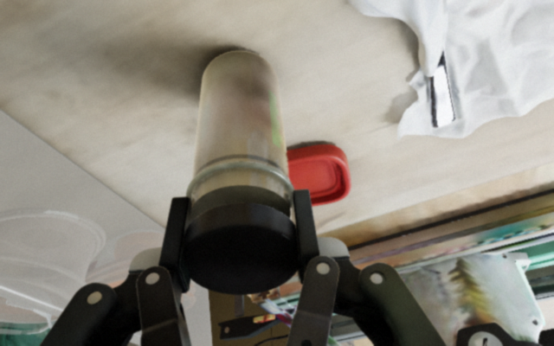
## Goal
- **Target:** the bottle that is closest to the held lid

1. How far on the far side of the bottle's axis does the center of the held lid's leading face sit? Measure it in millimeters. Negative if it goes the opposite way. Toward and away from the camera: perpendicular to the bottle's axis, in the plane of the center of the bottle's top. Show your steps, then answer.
Leading end at [242, 241], bottle at [241, 216]
Gap along the axis ≈ 11.5 mm
Pushed straight on, it lands at [242, 219]
Its miss has a component of 3.6 px away from the camera
Scale that way ≈ 1.24 px/mm
Offset = 3.6 / 1.24 = 2.9 mm
=> 2.9

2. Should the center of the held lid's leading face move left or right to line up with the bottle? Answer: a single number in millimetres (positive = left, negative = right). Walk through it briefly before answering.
Leading end at [242, 241], bottle at [241, 216]
Gap along the axis ≈ 11.5 mm
Pushed straight on, it lands at [242, 219]
Its miss has a component of 0.9 px right
Scale that way ≈ 2.2 px/mm
Offset = 0.9 / 2.2 = 0.4 mm
=> 0.4

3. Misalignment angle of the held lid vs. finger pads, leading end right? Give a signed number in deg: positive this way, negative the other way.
0

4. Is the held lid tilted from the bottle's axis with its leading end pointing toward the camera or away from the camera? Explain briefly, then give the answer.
Leading end at [242, 241]
10 mm back along its center line: [242, 261]
If it were straight, that would be at [242, 262]
The difference has a component of 1.5 px toward the camera
At about 1.13 px/mm, that's 1.5 / 1.13 = 1.3 mm
Its tail end leans asin(1.3 / 10) = 7° that way, so its leading end points away from the camera
=> away

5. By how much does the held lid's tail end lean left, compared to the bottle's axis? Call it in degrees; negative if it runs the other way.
1

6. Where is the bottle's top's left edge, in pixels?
[190, 217]

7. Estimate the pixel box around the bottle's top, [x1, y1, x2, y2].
[190, 185, 290, 241]

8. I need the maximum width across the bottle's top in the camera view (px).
100

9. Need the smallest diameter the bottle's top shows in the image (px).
56

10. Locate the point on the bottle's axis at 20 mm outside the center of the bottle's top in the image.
[241, 256]

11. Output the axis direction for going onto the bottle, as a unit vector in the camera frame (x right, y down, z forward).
[-0.07, -0.75, 0.65]

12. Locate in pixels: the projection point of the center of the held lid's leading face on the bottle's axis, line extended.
[241, 238]
